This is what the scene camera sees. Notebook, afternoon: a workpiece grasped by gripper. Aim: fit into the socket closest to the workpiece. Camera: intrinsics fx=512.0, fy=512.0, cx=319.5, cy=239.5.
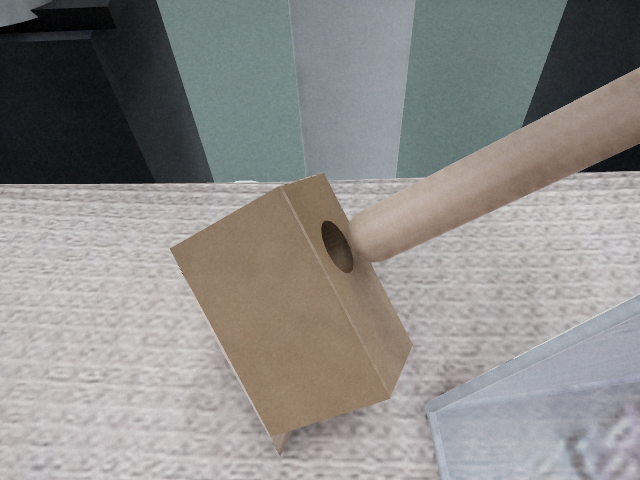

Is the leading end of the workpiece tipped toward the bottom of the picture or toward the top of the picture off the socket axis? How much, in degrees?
1 degree down
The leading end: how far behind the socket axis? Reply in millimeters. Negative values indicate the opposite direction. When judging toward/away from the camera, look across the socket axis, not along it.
1.5
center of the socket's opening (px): (337, 246)
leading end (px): (356, 243)
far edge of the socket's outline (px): (347, 242)
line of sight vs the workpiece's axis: 68 degrees
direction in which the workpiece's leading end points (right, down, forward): [-0.81, 0.41, 0.43]
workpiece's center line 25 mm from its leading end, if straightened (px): (436, 205)
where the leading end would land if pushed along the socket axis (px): (342, 250)
